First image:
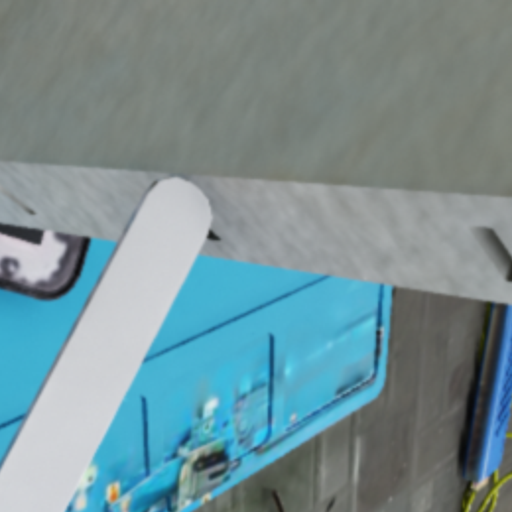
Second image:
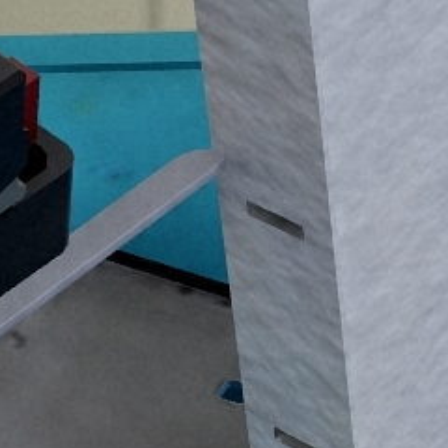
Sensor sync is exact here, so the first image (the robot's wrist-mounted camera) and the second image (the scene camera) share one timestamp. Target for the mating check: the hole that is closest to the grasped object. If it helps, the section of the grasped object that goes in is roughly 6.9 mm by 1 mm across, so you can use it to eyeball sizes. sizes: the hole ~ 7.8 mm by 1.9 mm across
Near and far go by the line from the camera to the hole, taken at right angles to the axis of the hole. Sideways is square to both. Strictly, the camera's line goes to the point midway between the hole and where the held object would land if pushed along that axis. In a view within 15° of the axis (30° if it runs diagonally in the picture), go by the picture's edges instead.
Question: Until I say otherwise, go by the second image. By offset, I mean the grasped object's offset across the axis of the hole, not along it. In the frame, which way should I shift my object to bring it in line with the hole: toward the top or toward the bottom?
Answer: bottom

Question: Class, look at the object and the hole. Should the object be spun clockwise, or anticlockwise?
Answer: clockwise

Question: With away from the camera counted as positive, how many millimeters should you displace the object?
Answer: -0.9 mm
